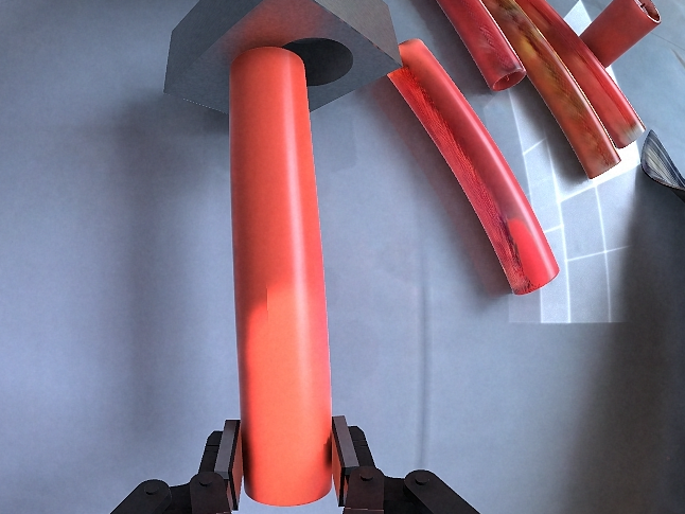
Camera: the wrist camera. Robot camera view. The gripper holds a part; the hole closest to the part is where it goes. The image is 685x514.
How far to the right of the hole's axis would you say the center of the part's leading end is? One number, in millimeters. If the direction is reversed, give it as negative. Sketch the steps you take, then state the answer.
Leading end at (267, 68), hole at (312, 63)
Gap along the axis ≈ 3.0 mm
Pushed straight in, it lands at (267, 64)
Its miss has a component of 45.0 px to the left
Scale that way ≈ 1.94 px/mm
Offset = 45.0 / 1.94 = 23.2 mm
=> -23.2
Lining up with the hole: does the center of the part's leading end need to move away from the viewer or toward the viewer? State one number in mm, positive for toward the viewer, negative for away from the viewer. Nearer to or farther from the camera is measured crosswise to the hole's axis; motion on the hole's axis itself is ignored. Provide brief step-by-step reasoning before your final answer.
Leading end at (267, 68), hole at (312, 63)
Gap along the axis ≈ 3.0 mm
Pushed straight in, it lands at (267, 64)
Its miss has a component of 1.6 px toward the viewer
Scale that way ≈ 1.13 px/mm
Offset = 1.6 / 1.13 = 1.4 mm
=> -1.4
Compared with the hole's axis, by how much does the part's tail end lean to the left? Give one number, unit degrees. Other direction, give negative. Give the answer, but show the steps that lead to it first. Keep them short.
Leading end at (267, 68)
50 mm back along its center line: (270, 155)
If it were straight, that would be at (269, 155)
The difference has a component of 1.2 px to the right
At about 2.17 px/mm, that's 1.2 / 2.17 = 0.6 mm
Its tail end leans asin(0.6 / 50) = 1° that way, so its leading end points to the left
=> -1
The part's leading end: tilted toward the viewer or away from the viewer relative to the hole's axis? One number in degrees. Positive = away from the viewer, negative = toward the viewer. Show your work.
If it were straight, the part would be seen about 53° from end-on
It's seen about 53° from end-on
Its tail end leans 53 - 53 = 0°
=> 0
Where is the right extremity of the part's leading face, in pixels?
(304, 66)
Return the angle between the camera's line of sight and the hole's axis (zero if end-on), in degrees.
53
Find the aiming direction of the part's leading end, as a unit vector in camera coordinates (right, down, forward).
[-0.04, -0.98, 0.19]
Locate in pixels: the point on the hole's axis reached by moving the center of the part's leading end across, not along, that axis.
(312, 68)
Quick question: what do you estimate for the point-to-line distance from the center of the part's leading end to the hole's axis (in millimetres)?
23.3
